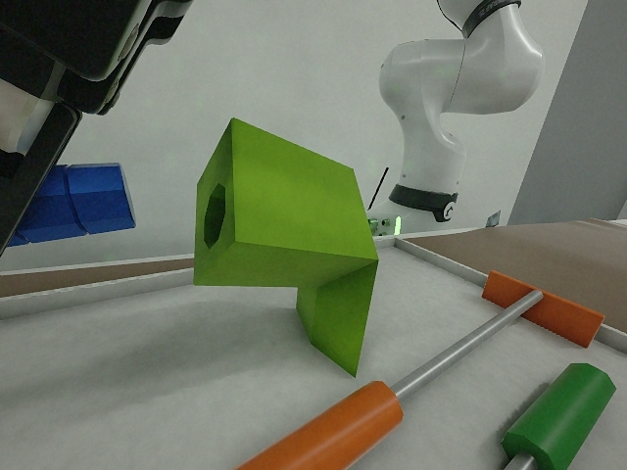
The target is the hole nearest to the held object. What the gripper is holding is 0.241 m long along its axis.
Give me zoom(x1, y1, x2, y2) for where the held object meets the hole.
zoom(20, 120, 240, 340)
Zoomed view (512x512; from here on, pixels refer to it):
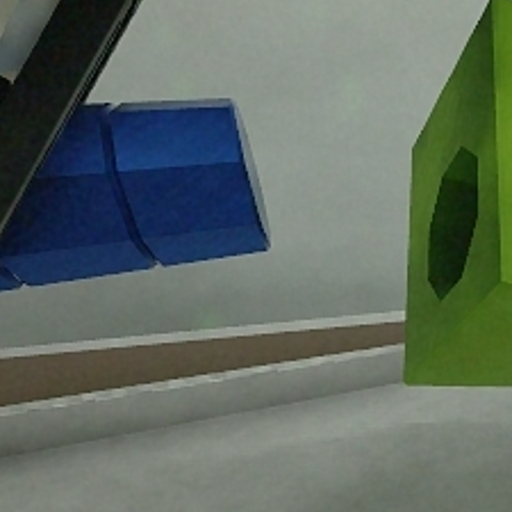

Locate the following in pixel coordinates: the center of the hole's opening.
(451, 222)

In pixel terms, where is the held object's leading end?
(253, 174)

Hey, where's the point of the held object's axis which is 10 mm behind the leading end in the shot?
(137, 186)

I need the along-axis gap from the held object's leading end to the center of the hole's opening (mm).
20.7

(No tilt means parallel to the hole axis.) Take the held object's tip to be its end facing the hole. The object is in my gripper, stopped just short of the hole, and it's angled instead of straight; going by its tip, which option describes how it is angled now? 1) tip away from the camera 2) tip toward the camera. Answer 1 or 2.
2

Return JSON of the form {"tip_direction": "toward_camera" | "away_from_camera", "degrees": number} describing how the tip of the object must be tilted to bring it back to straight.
{"tip_direction": "away_from_camera", "degrees": 4}

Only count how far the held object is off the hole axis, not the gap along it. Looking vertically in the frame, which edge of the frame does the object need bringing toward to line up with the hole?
The bottom edge

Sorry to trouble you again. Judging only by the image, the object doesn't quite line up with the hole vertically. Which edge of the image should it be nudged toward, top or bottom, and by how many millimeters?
Bottom, 1.2 mm

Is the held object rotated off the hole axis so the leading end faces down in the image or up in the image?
up

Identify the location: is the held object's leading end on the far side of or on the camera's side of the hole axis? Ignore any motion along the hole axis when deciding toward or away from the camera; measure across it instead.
far side
